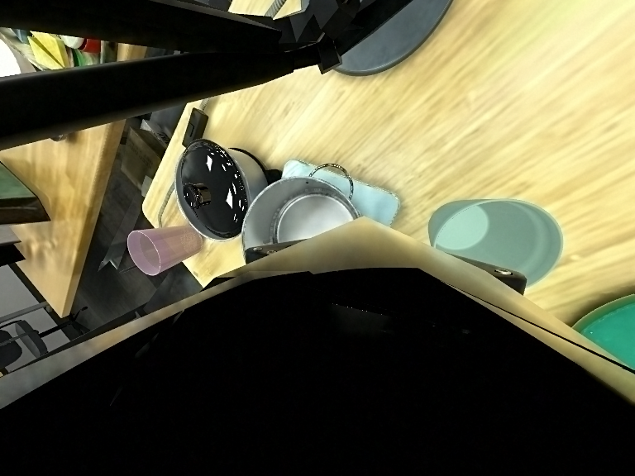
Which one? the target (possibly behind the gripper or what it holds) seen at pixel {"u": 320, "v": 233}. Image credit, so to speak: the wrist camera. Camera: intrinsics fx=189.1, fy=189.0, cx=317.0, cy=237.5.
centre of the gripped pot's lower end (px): (315, 236)
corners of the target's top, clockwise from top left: (285, 155), (404, 197), (352, 303), (263, 258)
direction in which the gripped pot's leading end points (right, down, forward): [0.25, -0.13, 0.96]
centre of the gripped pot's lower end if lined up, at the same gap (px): (315, 238)
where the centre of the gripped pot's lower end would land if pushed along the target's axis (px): (320, 232)

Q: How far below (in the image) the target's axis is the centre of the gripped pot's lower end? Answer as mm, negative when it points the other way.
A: -1.7

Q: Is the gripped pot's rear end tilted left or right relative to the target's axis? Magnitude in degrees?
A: right, 5°

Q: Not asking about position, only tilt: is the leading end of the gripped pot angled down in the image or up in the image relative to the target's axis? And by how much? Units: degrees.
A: down, 9°

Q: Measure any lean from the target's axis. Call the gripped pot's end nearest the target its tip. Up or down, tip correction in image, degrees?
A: Up 9°
